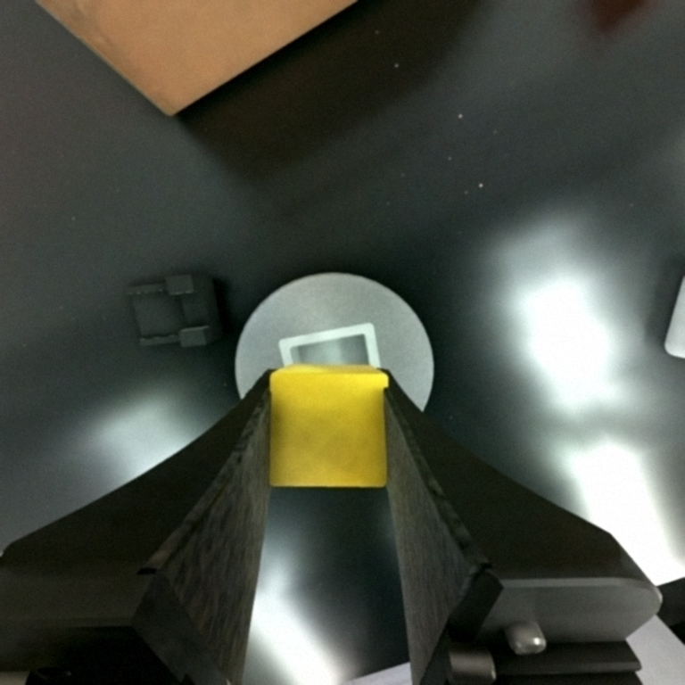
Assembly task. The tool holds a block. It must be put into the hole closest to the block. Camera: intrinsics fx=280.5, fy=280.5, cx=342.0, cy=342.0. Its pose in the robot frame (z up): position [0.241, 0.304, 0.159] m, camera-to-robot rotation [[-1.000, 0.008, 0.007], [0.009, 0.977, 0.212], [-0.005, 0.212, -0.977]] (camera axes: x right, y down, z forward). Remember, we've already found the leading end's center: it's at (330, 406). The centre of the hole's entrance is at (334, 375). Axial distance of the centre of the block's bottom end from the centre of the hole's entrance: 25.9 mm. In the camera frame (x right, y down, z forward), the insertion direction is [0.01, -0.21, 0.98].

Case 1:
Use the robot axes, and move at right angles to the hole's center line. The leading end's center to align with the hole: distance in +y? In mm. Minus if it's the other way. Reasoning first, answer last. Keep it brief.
Move right ≈ 0.0 mm, along [-0.99, 0.12, 0.00]
Move away from the camera ≈ -4.6 mm, along [0.12, 0.99, 0.00]
y: 0.0 × 0.12 + -4.6 × 0.99 = -4.6 mm
Answer: -4.6
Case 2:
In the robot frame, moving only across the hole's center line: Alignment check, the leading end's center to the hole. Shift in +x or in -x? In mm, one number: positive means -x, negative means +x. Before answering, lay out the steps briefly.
Move right ≈ 0.0 mm, along [-0.99, 0.12, 0.00]
Move away from the camera ≈ -4.6 mm, along [0.12, 0.99, 0.00]
x: 0.0 × -0.99 + -4.6 × 0.12 = -0.6 mm
Answer: 0.6
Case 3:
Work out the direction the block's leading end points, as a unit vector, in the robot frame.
[0.03, 0.21, -0.98]
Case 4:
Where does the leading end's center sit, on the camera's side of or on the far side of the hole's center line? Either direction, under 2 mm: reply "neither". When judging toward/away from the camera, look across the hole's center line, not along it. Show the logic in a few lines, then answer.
Leading end at (330, 406), hole at (334, 375)
Gap along the axis ≈ 25.9 mm
Pushed straight in, it lands at (333, 383)
Its miss has a component of 8.7 px away from the camera
Scale that way ≈ 1.9 px/mm
Offset = 8.7 / 1.9 = 4.6 mm
Answer: far side
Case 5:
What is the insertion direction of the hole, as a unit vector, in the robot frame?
[0.00, 0.00, -1.00]
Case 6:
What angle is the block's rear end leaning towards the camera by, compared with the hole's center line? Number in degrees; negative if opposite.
12
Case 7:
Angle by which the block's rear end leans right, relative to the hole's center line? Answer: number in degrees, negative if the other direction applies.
0
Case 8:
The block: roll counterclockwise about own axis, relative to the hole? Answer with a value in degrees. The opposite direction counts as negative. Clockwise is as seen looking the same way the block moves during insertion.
-12
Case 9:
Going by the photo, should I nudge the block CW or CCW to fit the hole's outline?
Nudge it 12° CCW.
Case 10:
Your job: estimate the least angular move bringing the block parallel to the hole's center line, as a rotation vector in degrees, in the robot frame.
[-12, 1, 0]
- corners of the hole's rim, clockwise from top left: (289, 347), (365, 332), (377, 402), (305, 414)
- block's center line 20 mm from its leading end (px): (329, 419)
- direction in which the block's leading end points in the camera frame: [-0.02, 0.00, 1.00]
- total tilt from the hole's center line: 12°
